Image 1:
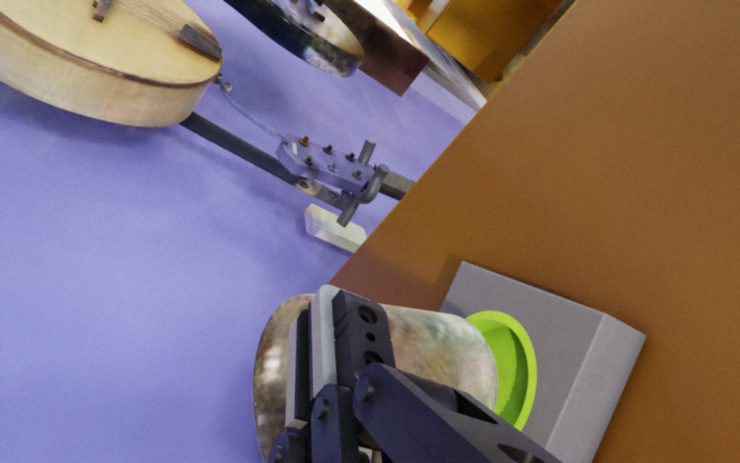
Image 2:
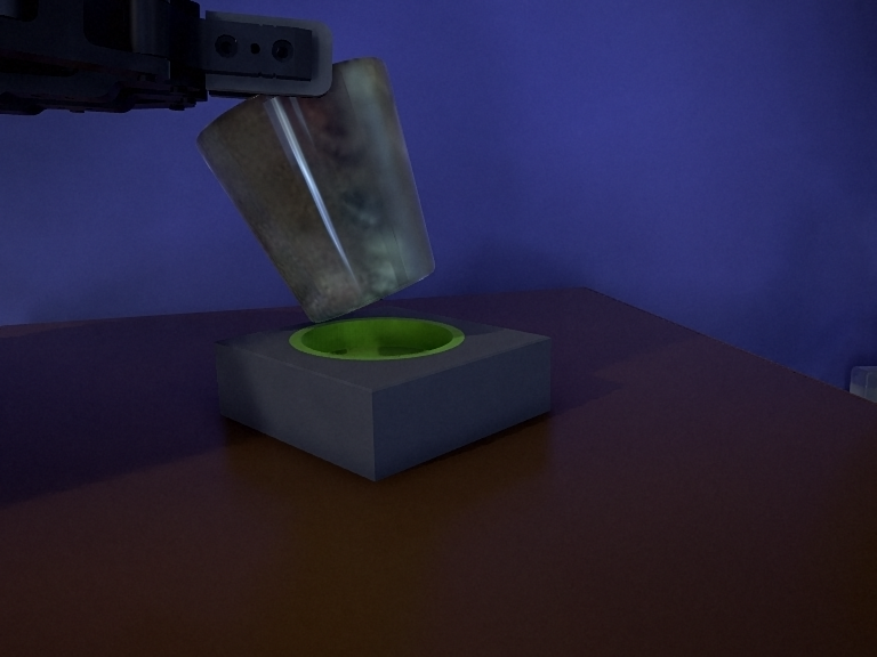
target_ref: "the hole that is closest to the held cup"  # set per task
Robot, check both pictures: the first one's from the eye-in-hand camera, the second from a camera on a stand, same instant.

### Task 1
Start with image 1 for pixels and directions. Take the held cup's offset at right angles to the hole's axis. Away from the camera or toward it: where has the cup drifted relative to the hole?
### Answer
Toward it

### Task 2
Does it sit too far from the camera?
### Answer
No.

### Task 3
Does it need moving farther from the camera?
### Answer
Yes.

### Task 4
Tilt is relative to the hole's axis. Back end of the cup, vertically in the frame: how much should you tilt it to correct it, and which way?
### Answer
21°, up

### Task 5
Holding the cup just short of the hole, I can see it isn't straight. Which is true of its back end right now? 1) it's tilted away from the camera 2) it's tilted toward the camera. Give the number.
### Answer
2

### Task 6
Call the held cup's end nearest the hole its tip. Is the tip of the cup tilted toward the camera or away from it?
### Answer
away

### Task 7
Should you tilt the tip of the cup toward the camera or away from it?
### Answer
toward
